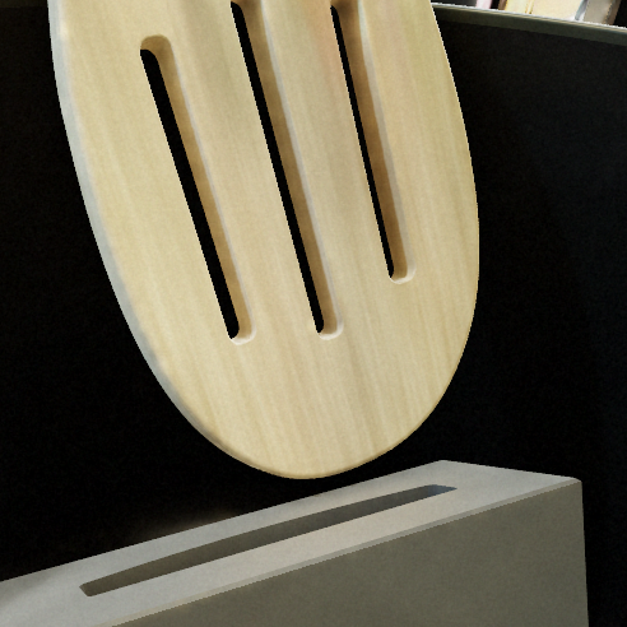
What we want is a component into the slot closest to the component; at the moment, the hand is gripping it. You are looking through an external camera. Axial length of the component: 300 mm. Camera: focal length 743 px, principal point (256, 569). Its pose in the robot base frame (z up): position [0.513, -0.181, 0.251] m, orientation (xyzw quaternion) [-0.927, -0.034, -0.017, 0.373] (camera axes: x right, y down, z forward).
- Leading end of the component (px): (356, 462)
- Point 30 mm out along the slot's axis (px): (235, 304)
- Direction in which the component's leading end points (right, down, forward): [0.28, 0.87, 0.40]
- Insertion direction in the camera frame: [0.18, 0.94, 0.30]
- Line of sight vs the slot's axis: 75°
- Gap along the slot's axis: 3.2 mm
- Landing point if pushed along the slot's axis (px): (358, 481)
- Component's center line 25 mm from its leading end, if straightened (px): (333, 303)
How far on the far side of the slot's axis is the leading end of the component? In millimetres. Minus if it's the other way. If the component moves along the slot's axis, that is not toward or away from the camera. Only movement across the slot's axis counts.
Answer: 23.5
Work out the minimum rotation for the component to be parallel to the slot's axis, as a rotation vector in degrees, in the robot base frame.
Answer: [-7, 5, -4]
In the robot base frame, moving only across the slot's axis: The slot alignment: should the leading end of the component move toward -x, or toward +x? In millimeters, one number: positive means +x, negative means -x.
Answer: -13.6
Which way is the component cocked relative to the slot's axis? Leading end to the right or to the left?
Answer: Right
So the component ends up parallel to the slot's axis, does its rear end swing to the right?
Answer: Yes
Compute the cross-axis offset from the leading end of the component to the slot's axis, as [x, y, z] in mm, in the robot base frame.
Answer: [-13.6, -22.0, 7.8]
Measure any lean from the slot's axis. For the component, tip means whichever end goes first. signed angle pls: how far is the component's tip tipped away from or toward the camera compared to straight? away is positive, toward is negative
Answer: +7°
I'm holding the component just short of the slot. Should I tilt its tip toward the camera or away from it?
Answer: Toward the camera.
